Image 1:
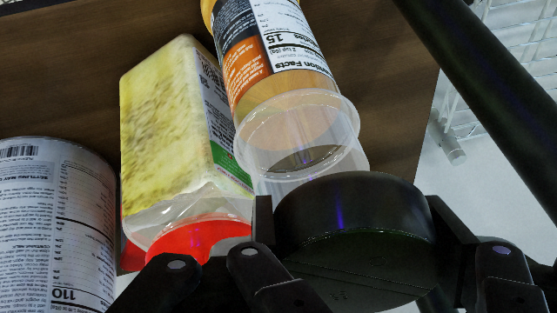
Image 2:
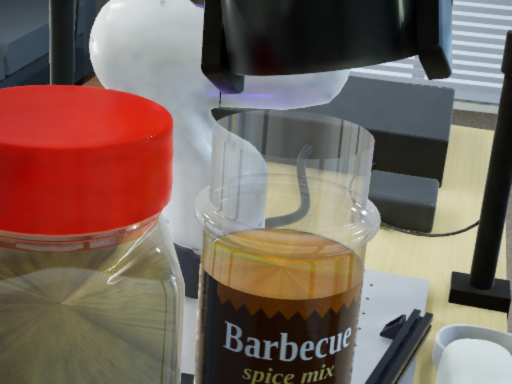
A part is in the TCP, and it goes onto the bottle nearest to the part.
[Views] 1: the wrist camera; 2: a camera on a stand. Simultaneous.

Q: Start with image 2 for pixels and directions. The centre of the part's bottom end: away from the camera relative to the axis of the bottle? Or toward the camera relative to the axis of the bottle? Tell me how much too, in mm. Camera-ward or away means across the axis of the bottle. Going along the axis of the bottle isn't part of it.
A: Away, 3 mm
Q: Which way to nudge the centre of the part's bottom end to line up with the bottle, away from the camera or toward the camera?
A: Toward
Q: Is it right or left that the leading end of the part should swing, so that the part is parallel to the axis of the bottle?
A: Left
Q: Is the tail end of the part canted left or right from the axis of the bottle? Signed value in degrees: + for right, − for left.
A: -11
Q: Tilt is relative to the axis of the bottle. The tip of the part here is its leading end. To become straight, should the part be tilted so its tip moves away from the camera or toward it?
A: It should be tilted so its tip moves away from the camera.
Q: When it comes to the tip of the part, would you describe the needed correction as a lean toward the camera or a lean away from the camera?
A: Away
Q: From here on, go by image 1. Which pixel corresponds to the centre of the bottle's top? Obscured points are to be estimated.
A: [299, 145]
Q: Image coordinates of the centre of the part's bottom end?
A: [349, 221]
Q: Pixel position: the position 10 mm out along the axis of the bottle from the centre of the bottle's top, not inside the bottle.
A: [306, 163]
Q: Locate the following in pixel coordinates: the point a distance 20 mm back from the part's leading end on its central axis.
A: [356, 272]
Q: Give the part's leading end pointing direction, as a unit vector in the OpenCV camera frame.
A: [-0.02, -0.73, 0.68]
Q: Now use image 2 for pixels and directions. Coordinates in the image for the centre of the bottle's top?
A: [288, 201]
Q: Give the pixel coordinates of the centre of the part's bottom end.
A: [327, 59]
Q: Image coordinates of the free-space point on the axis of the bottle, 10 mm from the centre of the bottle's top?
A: [291, 168]
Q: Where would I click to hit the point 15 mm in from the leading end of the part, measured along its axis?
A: [322, 4]
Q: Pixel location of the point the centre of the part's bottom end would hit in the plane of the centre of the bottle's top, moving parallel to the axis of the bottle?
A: [313, 200]
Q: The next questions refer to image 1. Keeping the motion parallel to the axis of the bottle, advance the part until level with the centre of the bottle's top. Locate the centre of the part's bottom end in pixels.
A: [315, 135]
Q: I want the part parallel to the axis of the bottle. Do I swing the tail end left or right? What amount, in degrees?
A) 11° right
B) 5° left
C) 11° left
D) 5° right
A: A
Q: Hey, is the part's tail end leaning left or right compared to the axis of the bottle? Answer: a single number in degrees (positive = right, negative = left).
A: -11
